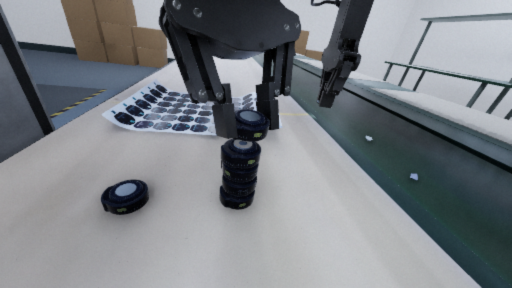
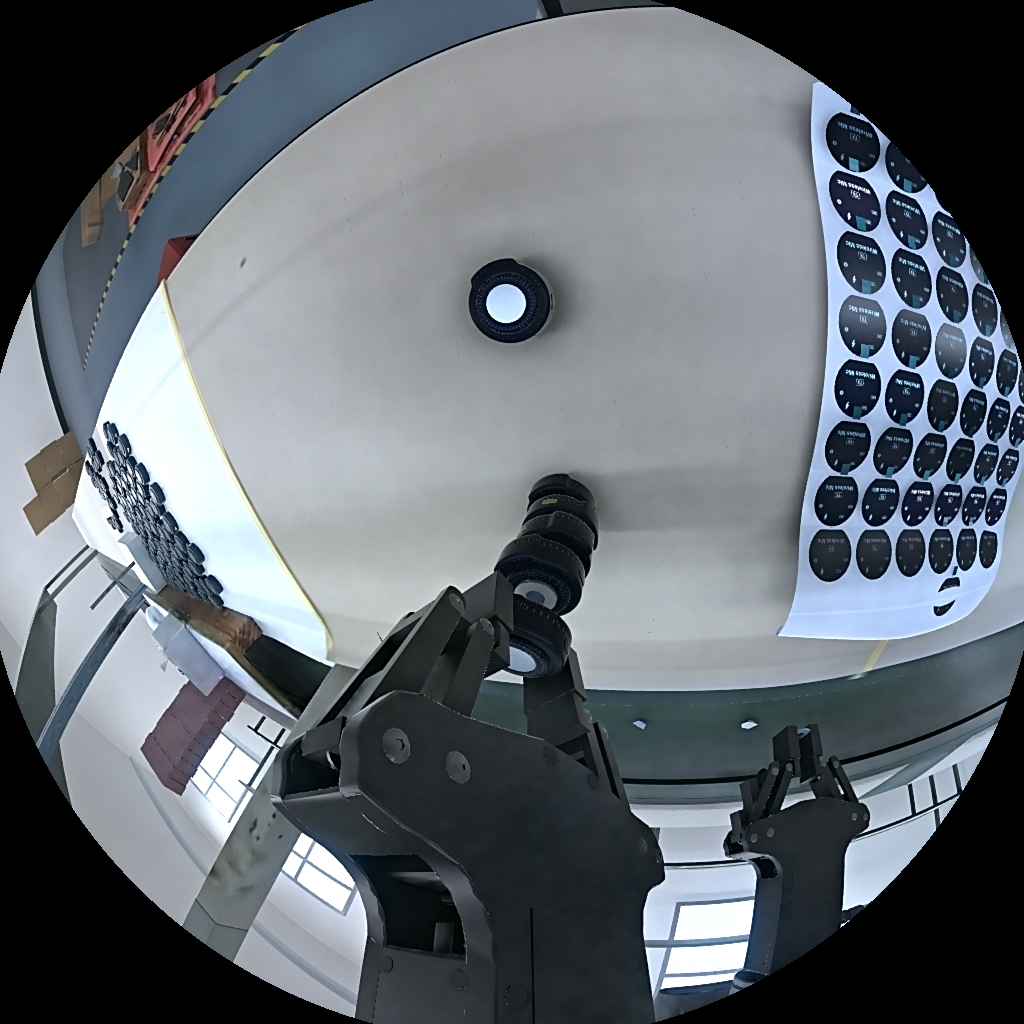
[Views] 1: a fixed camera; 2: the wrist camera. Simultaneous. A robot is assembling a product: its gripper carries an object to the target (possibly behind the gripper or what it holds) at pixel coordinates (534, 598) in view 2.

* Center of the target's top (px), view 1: (243, 142)
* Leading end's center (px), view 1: (246, 130)
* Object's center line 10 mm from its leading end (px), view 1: (248, 118)
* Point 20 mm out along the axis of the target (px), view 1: (245, 118)
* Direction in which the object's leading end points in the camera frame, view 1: [-0.17, 0.81, 0.56]
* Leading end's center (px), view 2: (525, 625)
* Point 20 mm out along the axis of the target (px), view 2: (519, 646)
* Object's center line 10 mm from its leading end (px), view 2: (514, 651)
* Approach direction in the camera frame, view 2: [0.27, -0.55, 0.79]
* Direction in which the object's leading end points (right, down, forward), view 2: [0.35, -0.58, 0.74]
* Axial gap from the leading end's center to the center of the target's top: 10.7 mm
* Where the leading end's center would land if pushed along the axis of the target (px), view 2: (533, 601)
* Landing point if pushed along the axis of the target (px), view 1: (245, 143)
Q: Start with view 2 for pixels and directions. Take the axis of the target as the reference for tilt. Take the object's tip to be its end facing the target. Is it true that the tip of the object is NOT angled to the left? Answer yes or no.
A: yes
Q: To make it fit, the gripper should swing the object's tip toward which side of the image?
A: Left
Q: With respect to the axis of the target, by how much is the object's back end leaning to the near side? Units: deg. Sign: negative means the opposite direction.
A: -4
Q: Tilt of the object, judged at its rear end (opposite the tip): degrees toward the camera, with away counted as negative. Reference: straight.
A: -4°
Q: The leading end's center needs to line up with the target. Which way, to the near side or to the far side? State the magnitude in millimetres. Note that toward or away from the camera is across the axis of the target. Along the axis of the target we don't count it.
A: 1.6 mm to the near side
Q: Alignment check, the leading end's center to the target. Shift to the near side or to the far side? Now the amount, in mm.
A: 1.6 mm to the near side
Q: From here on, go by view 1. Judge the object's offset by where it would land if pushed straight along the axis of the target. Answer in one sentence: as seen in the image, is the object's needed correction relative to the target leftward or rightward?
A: Its needed correction is leftward.
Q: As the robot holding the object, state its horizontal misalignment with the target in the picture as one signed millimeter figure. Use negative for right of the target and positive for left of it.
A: -1.5 mm
